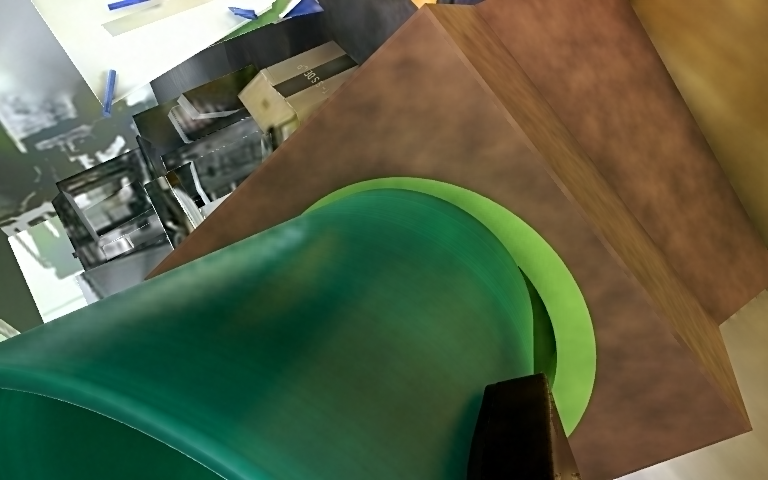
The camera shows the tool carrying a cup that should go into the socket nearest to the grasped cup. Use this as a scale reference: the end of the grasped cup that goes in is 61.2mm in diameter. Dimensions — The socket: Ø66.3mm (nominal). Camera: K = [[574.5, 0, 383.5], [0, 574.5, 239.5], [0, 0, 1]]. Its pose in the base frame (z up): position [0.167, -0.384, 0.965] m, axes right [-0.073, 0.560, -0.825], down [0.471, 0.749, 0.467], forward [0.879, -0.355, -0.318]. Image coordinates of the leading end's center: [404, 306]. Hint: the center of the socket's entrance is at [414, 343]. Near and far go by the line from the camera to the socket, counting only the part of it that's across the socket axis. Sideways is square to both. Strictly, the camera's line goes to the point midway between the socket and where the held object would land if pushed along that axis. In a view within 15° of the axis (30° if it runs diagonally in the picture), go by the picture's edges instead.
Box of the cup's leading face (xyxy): [293, 187, 531, 411]
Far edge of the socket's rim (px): [358, 427]
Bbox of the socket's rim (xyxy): [292, 212, 556, 456]
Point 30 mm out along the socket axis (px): [367, 420]
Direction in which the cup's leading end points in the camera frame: [0.34, -0.36, 0.87]
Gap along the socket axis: 7.0 mm
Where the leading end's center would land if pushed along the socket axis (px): [414, 293]
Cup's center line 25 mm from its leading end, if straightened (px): [361, 367]
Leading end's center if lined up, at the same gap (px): [405, 358]
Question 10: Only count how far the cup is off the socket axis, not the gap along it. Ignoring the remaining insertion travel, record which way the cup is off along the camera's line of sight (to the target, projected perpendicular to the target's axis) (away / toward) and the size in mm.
Toward, 11.8 mm
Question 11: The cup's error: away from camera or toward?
Toward the camera.
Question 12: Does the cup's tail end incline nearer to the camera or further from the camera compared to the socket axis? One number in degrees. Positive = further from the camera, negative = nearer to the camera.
1
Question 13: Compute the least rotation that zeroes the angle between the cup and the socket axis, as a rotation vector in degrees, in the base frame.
[1, -1, 1]
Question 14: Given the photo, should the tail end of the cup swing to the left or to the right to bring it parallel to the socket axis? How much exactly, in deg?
1° left
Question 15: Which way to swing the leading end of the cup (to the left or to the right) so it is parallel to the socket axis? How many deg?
1° right
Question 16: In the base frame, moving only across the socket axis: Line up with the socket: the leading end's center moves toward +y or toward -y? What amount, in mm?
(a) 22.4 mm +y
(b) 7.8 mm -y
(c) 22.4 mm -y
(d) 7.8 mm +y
d
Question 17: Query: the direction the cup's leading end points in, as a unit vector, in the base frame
[0.56, -0.39, -0.73]
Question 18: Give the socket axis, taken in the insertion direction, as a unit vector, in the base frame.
[0.58, -0.37, -0.73]
